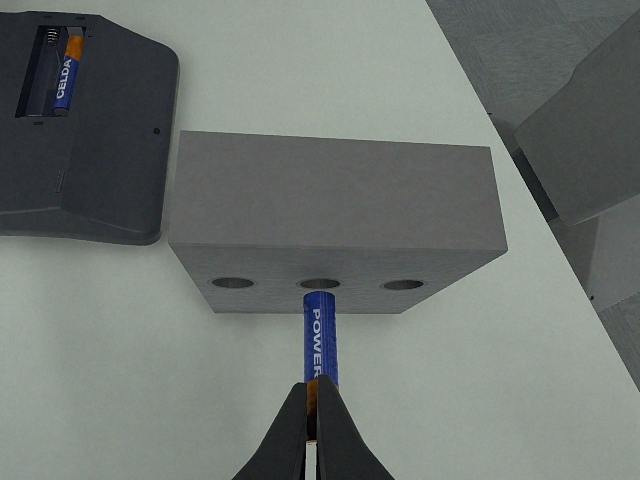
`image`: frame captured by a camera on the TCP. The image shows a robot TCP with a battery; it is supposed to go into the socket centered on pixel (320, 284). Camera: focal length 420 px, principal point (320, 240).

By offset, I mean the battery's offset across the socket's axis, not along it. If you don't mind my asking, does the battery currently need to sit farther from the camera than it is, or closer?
farther

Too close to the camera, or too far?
Too close.

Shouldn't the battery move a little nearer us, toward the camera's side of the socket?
No

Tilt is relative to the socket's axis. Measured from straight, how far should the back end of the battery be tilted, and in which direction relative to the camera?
11°, away from the camera
